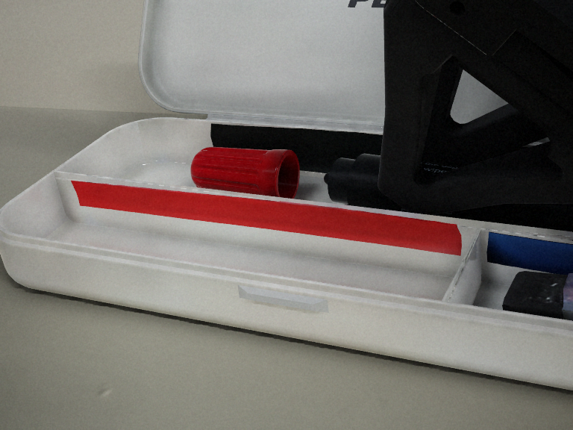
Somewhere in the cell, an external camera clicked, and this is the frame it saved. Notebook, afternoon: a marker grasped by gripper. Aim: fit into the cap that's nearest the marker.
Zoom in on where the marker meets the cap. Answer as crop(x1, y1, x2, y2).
crop(220, 100, 400, 280)
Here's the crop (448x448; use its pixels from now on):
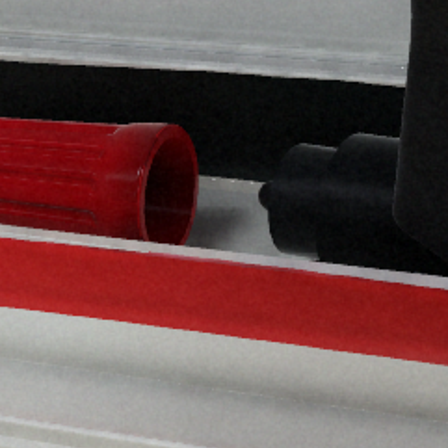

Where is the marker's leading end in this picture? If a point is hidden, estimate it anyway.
[260, 193]

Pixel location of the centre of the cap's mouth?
[169, 195]

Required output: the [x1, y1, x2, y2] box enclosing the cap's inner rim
[144, 136, 194, 254]

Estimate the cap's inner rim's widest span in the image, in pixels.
118

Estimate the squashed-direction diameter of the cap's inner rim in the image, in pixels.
49

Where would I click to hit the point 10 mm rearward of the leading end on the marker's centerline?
[331, 205]

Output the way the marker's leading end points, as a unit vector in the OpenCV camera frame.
[-0.85, -0.16, 0.50]

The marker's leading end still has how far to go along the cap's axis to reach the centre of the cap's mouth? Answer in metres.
0.0130 m

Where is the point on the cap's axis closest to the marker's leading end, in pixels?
[264, 205]

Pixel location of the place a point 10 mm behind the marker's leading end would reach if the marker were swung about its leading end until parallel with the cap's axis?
[335, 201]

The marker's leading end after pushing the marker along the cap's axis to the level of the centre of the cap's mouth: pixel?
[165, 183]

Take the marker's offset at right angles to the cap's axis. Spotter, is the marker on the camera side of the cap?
Yes

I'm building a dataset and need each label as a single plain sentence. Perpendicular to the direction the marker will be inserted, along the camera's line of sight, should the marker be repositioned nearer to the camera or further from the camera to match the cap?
It should be repositioned further from the camera.

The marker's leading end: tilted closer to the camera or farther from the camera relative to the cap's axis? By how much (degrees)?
6° farther

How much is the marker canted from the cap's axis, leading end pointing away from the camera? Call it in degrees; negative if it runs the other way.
6

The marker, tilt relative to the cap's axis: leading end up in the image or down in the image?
Up

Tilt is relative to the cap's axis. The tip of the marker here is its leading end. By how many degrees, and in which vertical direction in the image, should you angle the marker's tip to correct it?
3° down
